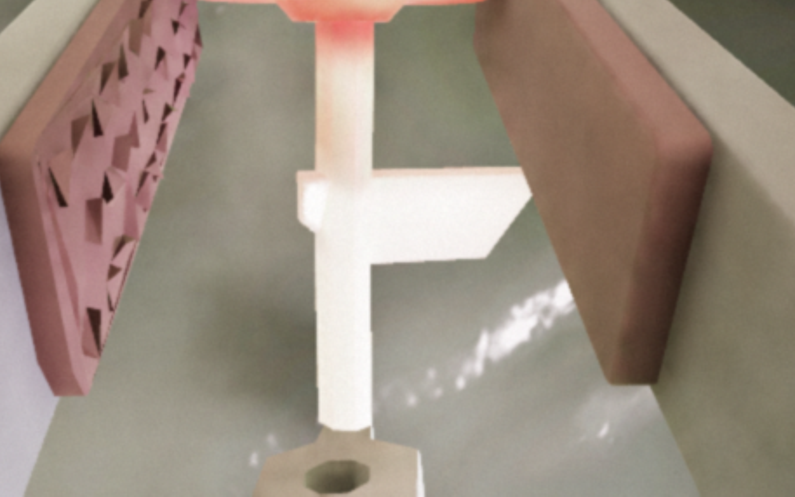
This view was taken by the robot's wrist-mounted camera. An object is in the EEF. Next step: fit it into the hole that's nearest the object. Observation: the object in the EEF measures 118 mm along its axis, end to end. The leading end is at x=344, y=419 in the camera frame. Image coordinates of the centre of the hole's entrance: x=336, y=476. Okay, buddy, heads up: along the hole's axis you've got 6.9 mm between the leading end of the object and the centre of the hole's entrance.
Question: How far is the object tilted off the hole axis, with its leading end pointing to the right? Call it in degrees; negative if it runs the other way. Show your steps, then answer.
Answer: Leading end at x=344, y=419
30 mm back along its center line: x=347, y=176
If it were straight, that would be at x=318, y=175
The difference has a component of 28.2 px to the right
At about 8.26 px/mm, that's 28.2 / 8.26 = 3.4 mm
Its rear end leans asin(3.4 / 30) = 7° that way, so its leading end points to the left
Final answer: -7
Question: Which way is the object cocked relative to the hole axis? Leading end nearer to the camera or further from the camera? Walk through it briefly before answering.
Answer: If it were straight, the object would be seen about 66° from end-on
It's seen about 63° from end-on
Its rear end leans 66 - 63 = 3° nearer to the camera, so its leading end points further from the camera
Final answer: Further
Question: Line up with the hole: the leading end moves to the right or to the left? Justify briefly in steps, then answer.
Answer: Leading end at x=344, y=419, hole at x=336, y=476
Gap along the axis ≈ 6.9 mm
Pushed straight in, it lands at x=350, y=474
Its miss has a component of 14.3 px to the right
Scale that way ≈ 8.18 px/mm
Offset = 14.3 / 8.18 = 1.7 mm
Final answer: Left
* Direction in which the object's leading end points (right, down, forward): [-0.01, 1.00, 0.06]
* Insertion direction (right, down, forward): [0.11, 0.99, 0.01]
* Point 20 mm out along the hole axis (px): x=318, y=314
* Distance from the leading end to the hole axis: 1.7 mm
